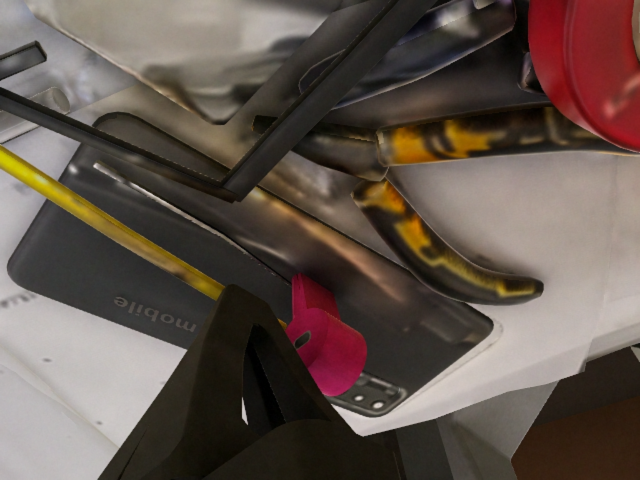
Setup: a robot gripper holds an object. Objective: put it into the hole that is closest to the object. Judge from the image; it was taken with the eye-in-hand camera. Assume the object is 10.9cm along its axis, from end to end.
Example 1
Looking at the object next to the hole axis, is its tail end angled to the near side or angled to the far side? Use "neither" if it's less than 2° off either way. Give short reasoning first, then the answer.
If it were straight, the object would be seen about 57° from end-on
It's seen about 60° from end-on
Its tail end leans 60 - 57 = 3° to the far side, so its leading end points to the near side
So: Far side
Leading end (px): (281, 330)
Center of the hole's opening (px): (302, 340)
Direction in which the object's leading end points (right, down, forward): [0.71, 0.53, 0.47]
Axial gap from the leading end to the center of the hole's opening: 8.2 mm
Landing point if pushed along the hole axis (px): (301, 341)
